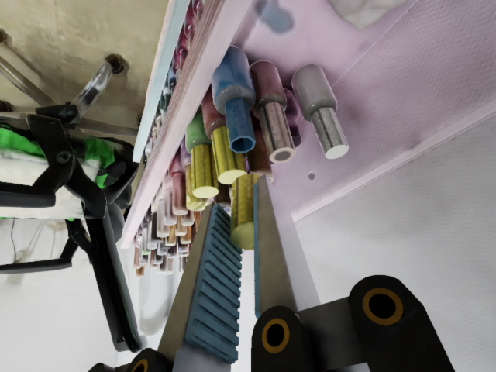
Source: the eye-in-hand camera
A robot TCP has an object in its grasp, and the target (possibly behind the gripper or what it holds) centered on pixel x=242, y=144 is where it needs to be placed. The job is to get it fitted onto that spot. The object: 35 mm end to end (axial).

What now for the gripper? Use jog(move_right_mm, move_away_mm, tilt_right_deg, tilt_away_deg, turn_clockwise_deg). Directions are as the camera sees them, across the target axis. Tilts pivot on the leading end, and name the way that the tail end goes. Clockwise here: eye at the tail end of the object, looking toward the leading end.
jog(-0.1, -6.8, 4, 22, 0)
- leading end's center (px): [249, 187]
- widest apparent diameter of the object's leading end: 37 px
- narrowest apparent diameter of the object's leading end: 28 px
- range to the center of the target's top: 14.1 cm
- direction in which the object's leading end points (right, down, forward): [-0.03, -0.63, 0.77]
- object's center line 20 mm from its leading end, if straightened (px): [255, 220]
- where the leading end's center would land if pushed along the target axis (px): [243, 151]
